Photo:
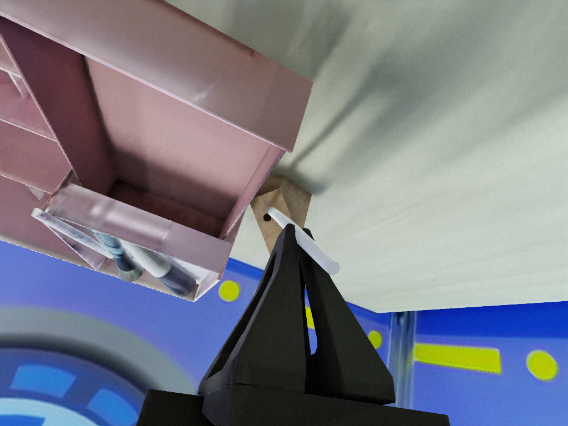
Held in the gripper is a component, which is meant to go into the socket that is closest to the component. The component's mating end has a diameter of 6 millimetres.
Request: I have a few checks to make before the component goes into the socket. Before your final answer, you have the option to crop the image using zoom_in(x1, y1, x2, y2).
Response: zoom_in(220, 160, 320, 260)
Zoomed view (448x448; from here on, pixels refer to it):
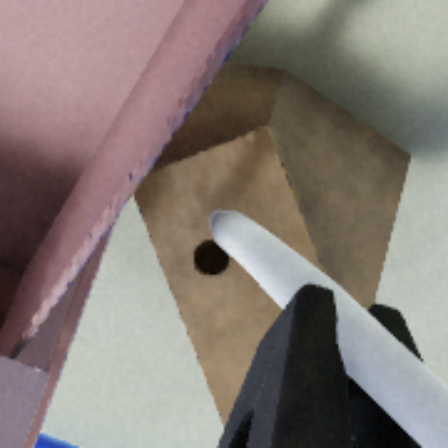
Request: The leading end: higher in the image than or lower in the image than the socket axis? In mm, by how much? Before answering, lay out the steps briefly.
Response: Leading end at x=216, y=218, socket at x=210, y=258
Gap along the axis ≈ 2.9 mm
Pushed straight in, it lands at x=216, y=218
Its miss has a component of 39.8 px toward the top of the picture
Scale that way ≈ 5.54 px/mm
Offset = 39.8 / 5.54 = 7.2 mm
So: higher, 7.2 mm
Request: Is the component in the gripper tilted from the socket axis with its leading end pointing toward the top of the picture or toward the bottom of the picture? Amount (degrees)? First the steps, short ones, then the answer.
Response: Leading end at x=216, y=218
50 mm back along its center line: x=271, y=267
If it were straight, that would be at x=211, y=215
The difference has a component of 52.3 px toward the bottom of the picture
At about 7.11 px/mm, that's 52.3 / 7.11 = 7.4 mm
Its rear end leans asin(7.4 / 50) = 9° that way, so its leading end points toward the top of the picture
So: up, 9 deg
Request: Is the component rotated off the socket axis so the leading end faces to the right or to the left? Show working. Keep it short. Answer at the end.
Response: Leading end at x=216, y=218
50 mm back along its center line: x=271, y=267
If it were straight, that would be at x=211, y=215
The difference has a component of 59.6 px to the right
At about 7.15 px/mm, that's 59.6 / 7.15 = 8.3 mm
Its rear end leans asin(8.3 / 50) = 10° that way, so its leading end points to the left
So: left
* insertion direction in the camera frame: [-0.04, 0.00, 1.00]
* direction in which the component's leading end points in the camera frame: [-0.21, -0.15, 0.97]
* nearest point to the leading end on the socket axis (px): x=210, y=258
